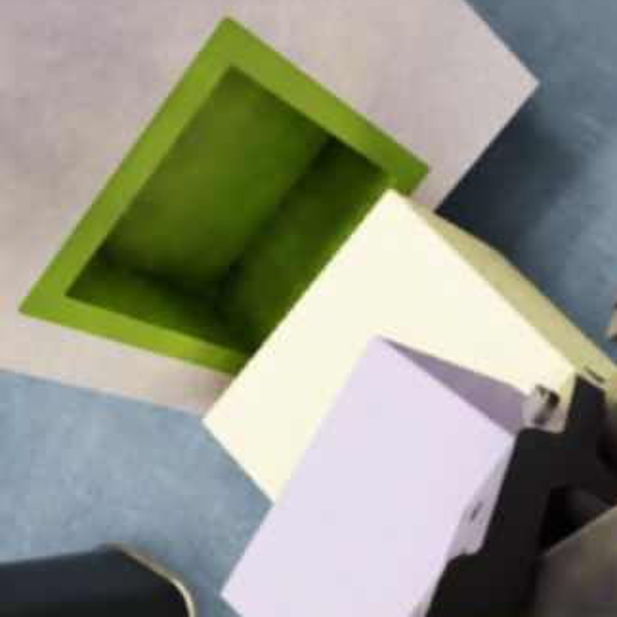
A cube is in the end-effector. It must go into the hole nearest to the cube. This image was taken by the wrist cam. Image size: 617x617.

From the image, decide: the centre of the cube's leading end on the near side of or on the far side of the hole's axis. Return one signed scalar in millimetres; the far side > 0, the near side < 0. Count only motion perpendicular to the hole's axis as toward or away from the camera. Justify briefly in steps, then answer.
Leading end at [378, 478], hole at [245, 233]
Gap along the axis ≈ 67.3 mm
Pushed straight in, it lands at [202, 252]
Its miss has a component of 10.0 px to the near side
Scale that way ≈ 3.48 px/mm
Offset = 10.0 / 3.48 = 2.9 mm
Answer: -2.9

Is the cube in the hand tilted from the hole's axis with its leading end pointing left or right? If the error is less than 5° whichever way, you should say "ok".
Left

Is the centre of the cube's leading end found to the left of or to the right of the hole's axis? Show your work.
Leading end at [378, 478], hole at [245, 233]
Gap along the axis ≈ 67.3 mm
Pushed straight in, it lands at [202, 252]
Its miss has a component of 45.4 px left
Scale that way ≈ 4.77 px/mm
Offset = 45.4 / 4.77 = 9.5 mm
Answer: Left

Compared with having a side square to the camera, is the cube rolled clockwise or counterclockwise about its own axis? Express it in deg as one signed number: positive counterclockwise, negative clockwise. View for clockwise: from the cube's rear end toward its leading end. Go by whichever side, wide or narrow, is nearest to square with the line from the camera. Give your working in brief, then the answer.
Across its leading end, its midline runs from [310, 589] to [450, 361]
Square to the camera, that would run from [288, 586] to [466, 373]
So it's rolled about 17° counterclockwise
Answer: 17

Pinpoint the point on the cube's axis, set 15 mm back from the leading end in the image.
[437, 526]

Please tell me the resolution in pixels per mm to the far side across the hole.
3.4

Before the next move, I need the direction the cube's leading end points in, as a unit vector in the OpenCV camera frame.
[-0.73, -0.56, 0.40]
